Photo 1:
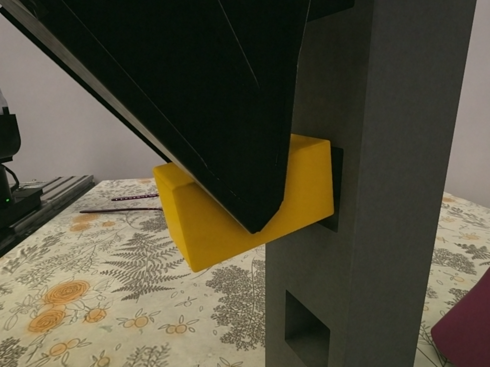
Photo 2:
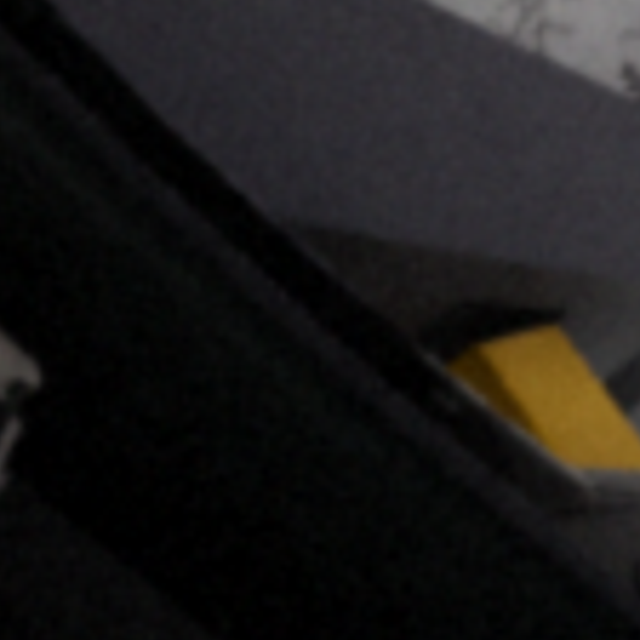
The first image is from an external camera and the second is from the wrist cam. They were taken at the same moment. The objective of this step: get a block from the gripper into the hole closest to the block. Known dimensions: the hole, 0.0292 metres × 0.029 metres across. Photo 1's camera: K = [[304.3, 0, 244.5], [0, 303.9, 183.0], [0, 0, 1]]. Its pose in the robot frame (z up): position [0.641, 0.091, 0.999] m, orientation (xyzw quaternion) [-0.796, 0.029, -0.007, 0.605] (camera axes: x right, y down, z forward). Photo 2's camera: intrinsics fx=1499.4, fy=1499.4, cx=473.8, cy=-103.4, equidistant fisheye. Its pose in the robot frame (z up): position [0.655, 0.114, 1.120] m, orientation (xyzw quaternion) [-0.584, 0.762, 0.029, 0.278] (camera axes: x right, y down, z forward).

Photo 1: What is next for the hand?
Swing the block's back end 8.1° up in the image and 3.5° closer to the camera, pivoting on its leading end. Move the block 4.5 mm down in the image and 4.1 mm farther from the camera. Then slide it straight in.
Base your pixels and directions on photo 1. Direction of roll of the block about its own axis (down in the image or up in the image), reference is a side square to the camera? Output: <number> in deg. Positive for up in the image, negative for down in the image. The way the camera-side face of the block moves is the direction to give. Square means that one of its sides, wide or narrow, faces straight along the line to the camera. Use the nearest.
-23.7
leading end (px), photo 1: (308, 170)
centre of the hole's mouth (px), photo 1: (311, 182)
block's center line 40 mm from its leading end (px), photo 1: (202, 206)
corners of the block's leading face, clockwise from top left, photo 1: (284, 131), (331, 139), (335, 214), (291, 193)
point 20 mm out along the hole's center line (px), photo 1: (265, 190)
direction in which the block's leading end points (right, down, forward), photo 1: [0.88, -0.29, 0.39]
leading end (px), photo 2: (433, 396)
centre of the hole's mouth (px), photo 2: (424, 381)
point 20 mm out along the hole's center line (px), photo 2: (516, 525)
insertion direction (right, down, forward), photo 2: [-0.52, -0.69, 0.51]
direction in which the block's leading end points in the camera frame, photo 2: [-0.57, -0.73, 0.37]
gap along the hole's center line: 3.8 mm
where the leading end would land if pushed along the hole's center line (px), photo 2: (416, 368)
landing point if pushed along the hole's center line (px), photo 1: (316, 169)
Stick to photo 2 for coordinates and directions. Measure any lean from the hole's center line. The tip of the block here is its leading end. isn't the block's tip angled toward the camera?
yes
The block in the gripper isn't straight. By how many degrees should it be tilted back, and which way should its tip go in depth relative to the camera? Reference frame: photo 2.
8.3°, tip away from the camera
